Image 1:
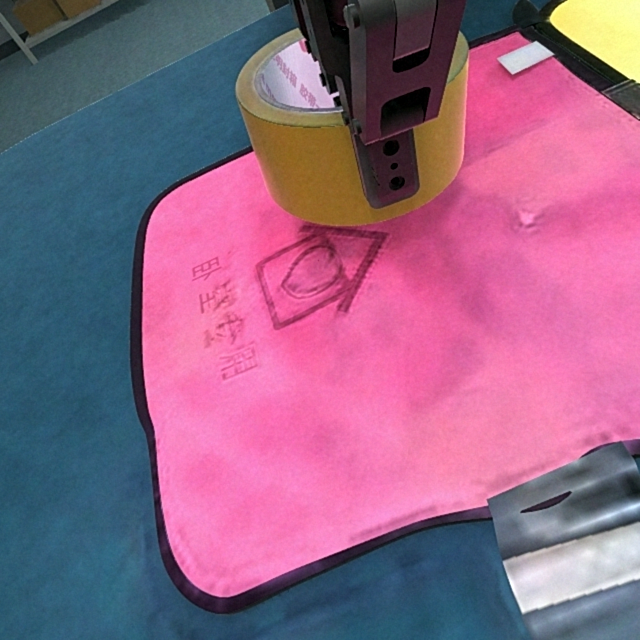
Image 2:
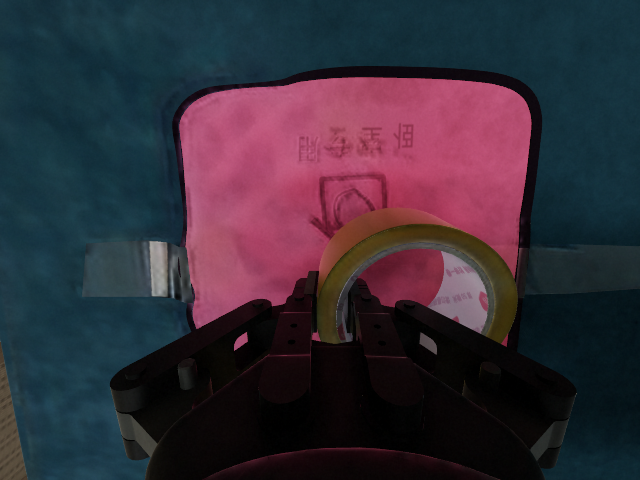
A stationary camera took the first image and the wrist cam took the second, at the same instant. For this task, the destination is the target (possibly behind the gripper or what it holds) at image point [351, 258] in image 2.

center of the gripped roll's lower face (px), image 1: (357, 159)
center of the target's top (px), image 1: (382, 242)
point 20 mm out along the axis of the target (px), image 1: (373, 214)
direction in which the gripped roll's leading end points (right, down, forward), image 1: [0.18, 0.63, 0.76]
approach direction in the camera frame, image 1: [0.33, 0.58, 0.74]
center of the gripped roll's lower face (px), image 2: (391, 275)
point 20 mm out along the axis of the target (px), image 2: (354, 263)
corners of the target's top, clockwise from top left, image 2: (172, 77), (538, 73), (502, 410), (199, 408)
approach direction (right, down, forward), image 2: [0.01, -0.14, 0.99]
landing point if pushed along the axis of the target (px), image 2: (379, 263)
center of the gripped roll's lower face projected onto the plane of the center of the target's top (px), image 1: (376, 212)
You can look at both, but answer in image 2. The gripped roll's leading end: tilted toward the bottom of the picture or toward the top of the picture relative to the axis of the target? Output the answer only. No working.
up
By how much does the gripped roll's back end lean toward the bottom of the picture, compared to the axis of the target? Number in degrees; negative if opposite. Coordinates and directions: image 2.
+9
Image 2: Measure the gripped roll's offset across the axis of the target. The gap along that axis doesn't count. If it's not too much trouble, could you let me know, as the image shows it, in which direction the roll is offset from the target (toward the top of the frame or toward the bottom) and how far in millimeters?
Toward the bottom of the frame, 4.3 mm
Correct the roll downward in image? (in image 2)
No
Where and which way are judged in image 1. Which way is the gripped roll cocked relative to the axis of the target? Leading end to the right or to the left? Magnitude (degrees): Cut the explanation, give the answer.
left, 9 degrees
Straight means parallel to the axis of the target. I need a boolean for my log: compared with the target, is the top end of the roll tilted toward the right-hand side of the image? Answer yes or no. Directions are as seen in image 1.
yes
